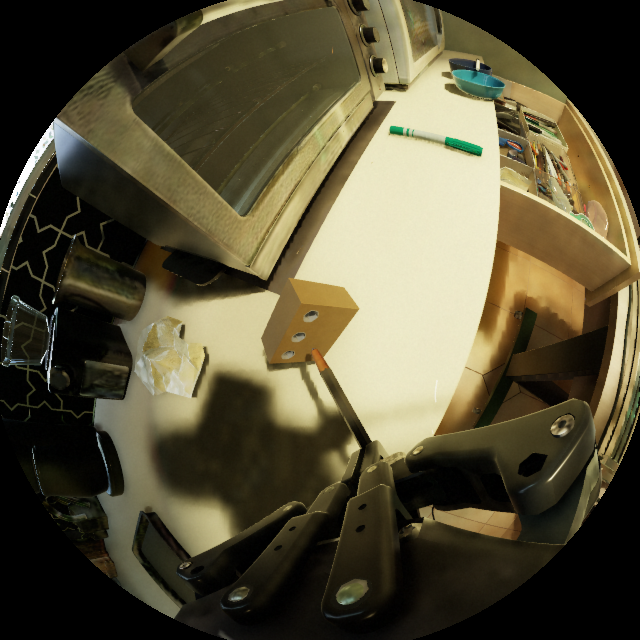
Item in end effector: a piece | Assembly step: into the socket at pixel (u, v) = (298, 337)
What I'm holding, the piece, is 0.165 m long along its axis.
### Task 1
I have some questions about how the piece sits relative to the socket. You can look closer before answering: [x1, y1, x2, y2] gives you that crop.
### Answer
[270, 310, 370, 410]
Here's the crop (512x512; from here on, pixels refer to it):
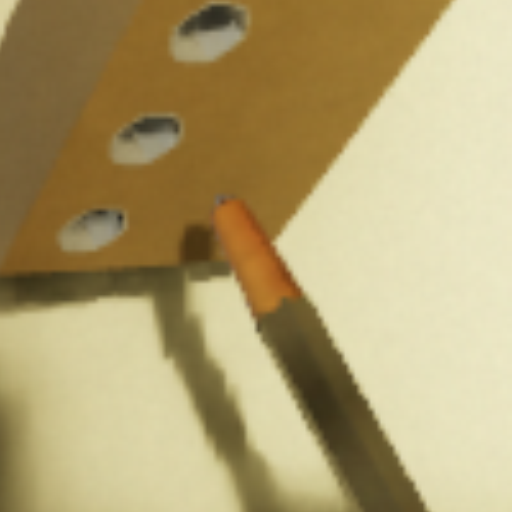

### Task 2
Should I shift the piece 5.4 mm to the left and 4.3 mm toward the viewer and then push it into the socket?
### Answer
No. Swing the piece's rear end 5° toward the viewer, pivoting on its leading end. Then make that move, and guide it straight in.
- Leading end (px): (218, 192)
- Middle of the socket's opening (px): (146, 139)
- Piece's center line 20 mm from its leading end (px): (288, 324)
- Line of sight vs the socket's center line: 56°
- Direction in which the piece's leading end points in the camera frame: [-0.44, -0.74, 0.52]
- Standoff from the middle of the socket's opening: 9.1 mm
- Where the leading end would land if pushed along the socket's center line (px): (192, 138)
